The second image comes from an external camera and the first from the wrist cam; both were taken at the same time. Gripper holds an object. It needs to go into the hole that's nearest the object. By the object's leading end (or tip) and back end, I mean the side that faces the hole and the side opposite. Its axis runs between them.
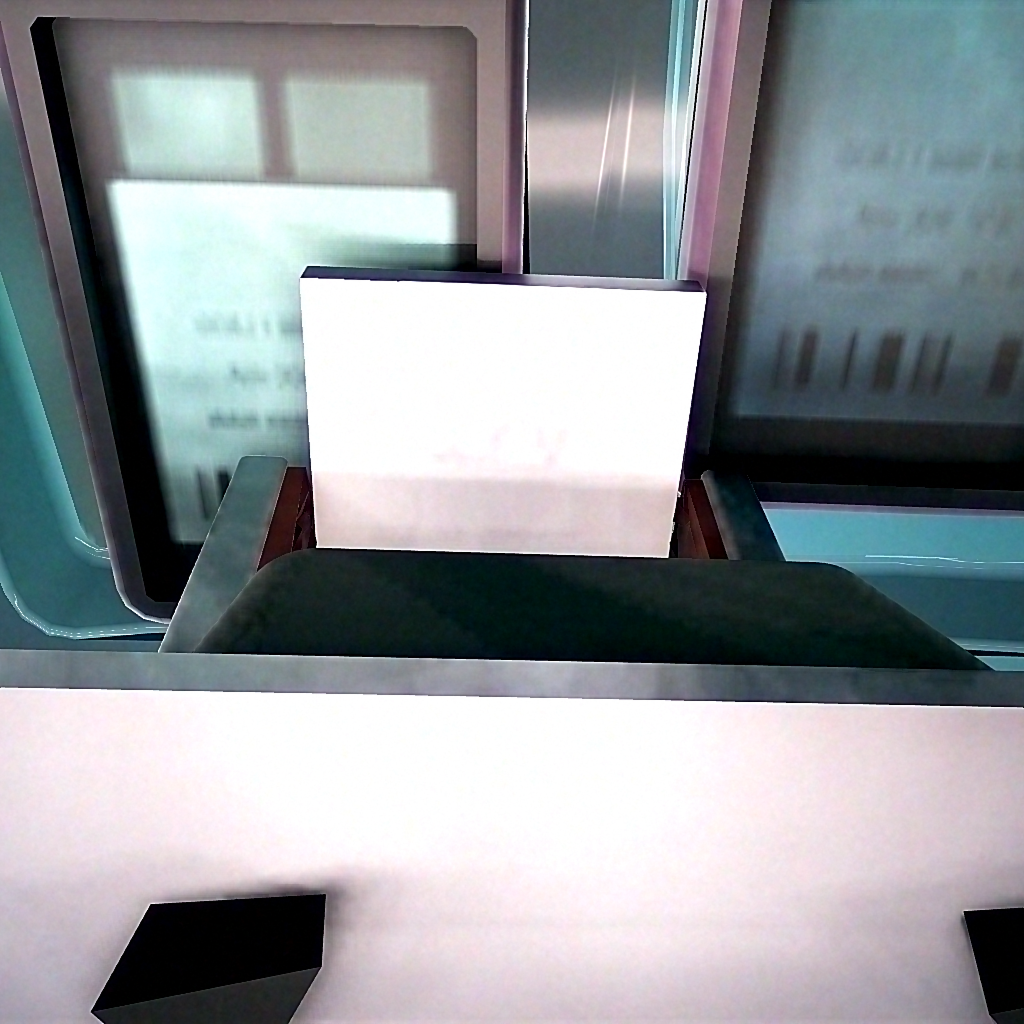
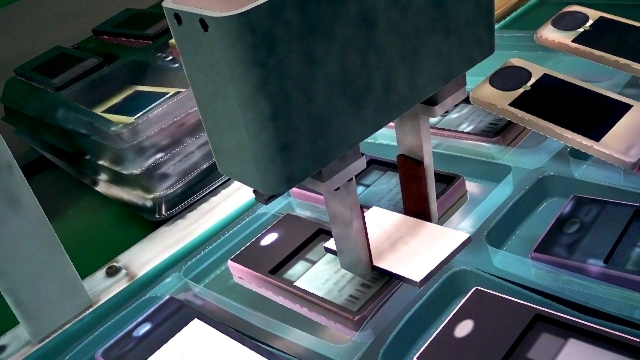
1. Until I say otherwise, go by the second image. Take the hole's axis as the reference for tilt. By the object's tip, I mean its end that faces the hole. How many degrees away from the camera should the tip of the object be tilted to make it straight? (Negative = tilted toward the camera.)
3°
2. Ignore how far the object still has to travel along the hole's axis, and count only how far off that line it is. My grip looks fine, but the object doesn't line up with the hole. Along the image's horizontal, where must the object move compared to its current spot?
To the left of it.
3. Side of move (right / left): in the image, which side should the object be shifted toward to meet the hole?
Left
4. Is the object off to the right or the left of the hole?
It's off to the right.
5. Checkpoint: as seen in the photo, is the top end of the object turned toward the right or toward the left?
right
